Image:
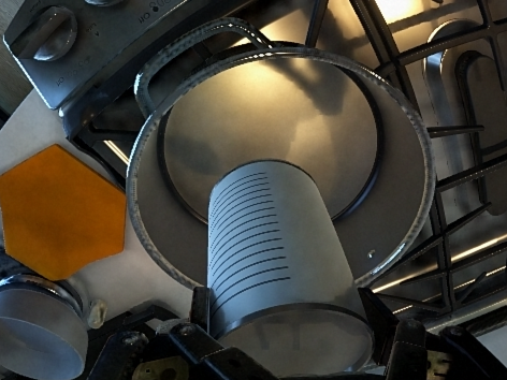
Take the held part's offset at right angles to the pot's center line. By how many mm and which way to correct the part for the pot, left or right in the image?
14.9 mm right
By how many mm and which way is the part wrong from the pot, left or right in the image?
14.9 mm left
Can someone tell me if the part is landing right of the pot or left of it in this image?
It's landing left of it.
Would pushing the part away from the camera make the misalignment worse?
No
